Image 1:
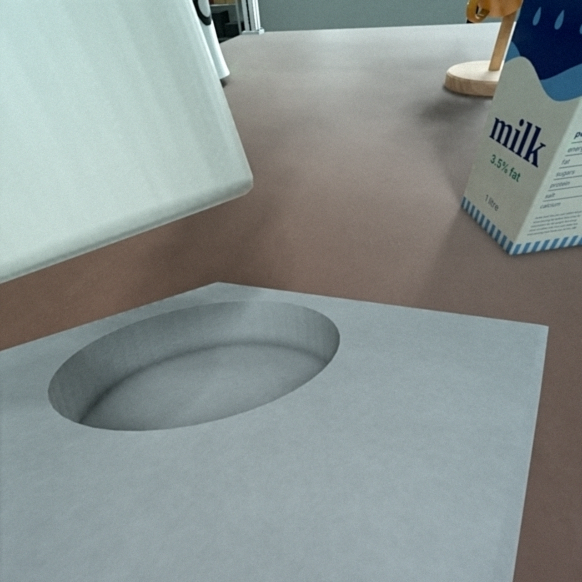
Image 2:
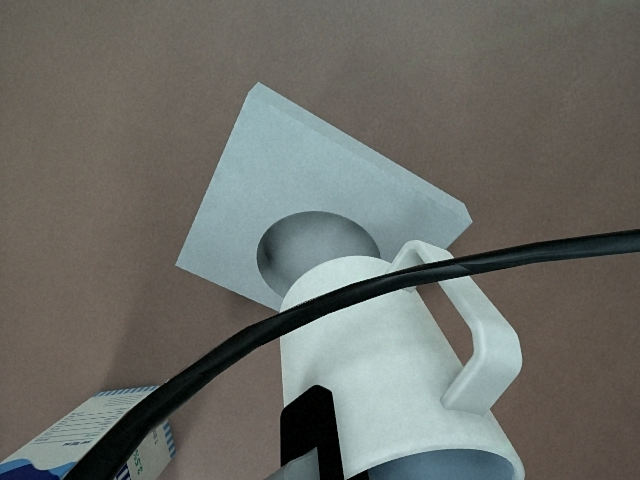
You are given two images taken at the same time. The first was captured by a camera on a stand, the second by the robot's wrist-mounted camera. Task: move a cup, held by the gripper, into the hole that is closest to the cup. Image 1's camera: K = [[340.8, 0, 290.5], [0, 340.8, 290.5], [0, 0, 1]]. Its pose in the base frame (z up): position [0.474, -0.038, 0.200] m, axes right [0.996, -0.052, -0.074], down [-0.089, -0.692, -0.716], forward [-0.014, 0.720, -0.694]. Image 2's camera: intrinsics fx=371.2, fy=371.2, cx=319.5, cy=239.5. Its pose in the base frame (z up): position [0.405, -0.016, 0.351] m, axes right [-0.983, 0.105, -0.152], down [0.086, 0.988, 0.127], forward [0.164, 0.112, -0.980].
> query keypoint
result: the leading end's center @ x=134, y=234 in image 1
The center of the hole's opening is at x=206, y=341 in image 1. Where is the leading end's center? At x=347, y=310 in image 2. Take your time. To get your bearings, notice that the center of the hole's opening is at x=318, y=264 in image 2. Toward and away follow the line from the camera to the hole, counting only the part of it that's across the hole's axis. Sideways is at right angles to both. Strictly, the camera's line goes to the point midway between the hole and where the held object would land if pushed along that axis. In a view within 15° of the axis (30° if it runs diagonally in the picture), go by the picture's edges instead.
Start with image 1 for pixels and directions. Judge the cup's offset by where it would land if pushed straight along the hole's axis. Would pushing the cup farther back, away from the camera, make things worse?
Yes

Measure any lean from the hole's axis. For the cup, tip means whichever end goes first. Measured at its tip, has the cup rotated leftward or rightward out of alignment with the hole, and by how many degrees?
Rightward, 14°

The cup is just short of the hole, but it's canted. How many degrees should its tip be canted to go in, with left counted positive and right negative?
+14°

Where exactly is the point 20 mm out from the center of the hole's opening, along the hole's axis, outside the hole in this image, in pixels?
x=195, y=277

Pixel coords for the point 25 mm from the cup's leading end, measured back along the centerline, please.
x=93, y=150

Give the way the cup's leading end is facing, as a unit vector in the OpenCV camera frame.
[0.33, 0.90, 0.29]

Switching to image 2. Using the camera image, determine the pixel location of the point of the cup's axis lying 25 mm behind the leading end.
x=357, y=343

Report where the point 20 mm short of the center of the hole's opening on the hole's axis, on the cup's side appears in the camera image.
x=315, y=285

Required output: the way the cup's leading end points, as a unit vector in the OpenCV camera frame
[-0.15, -0.51, 0.85]

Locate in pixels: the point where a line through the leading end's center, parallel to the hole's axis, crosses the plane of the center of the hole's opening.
x=348, y=273

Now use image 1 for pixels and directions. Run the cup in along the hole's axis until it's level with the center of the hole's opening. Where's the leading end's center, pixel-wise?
x=156, y=335
